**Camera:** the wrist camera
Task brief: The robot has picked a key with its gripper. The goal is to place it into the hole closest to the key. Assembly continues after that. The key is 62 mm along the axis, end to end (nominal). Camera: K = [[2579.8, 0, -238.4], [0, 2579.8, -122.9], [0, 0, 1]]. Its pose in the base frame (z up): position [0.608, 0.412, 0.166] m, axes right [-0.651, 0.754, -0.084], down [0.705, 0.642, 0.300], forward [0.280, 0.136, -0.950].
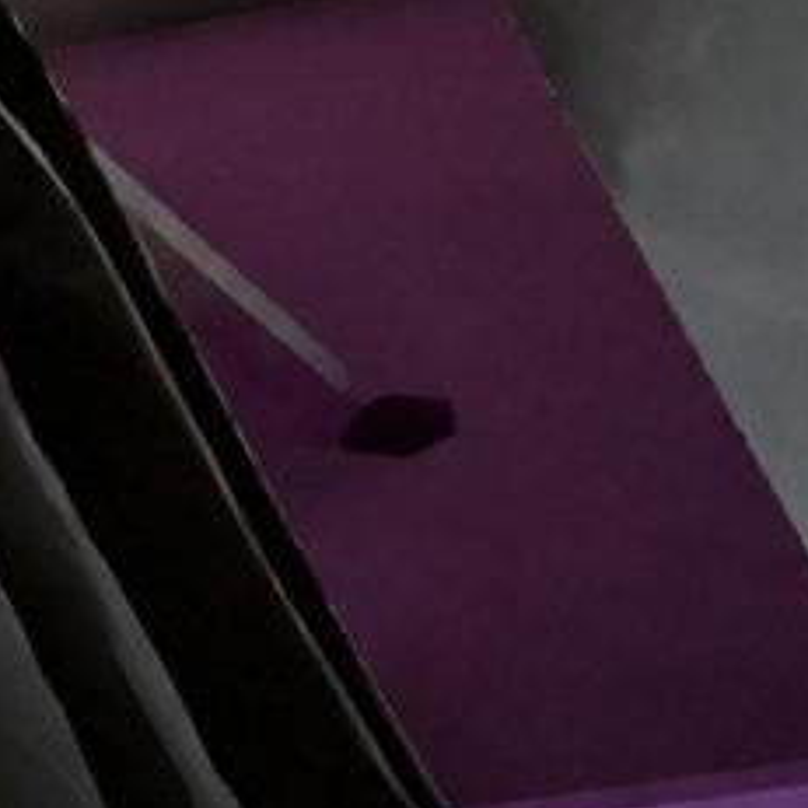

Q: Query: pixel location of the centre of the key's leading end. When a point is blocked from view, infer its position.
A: (318, 410)
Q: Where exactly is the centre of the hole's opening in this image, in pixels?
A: (397, 425)
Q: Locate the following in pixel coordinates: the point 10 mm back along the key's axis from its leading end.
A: (226, 330)
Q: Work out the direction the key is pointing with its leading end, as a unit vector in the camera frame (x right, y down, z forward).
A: [0.53, 0.48, 0.70]
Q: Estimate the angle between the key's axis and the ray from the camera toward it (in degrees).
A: 29
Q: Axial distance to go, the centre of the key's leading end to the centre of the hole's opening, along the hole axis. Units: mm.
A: 4 mm
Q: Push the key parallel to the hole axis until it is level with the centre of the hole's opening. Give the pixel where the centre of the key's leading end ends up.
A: (332, 484)
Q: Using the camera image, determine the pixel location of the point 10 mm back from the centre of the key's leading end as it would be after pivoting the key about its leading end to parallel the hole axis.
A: (278, 209)
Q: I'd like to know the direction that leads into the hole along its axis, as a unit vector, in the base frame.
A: [0.59, 0.81, 0.00]
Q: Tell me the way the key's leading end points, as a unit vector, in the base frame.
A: [0.19, 0.81, -0.56]
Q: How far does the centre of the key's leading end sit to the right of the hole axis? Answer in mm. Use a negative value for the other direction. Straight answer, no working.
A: -3
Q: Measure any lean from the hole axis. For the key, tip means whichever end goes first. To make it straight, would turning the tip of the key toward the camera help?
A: Yes
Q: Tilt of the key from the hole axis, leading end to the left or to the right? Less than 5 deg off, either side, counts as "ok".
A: Right
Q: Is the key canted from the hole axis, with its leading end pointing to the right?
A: Yes
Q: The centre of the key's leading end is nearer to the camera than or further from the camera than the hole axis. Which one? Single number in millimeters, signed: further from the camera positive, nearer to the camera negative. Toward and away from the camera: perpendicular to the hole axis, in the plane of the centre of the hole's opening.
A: -4
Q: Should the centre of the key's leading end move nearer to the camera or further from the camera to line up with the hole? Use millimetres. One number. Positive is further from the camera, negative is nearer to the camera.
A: 4
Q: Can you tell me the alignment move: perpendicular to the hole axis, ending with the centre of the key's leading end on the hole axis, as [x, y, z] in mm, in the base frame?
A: [-2.9, 2.1, -4.1]
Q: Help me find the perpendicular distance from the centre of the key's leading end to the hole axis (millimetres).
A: 5
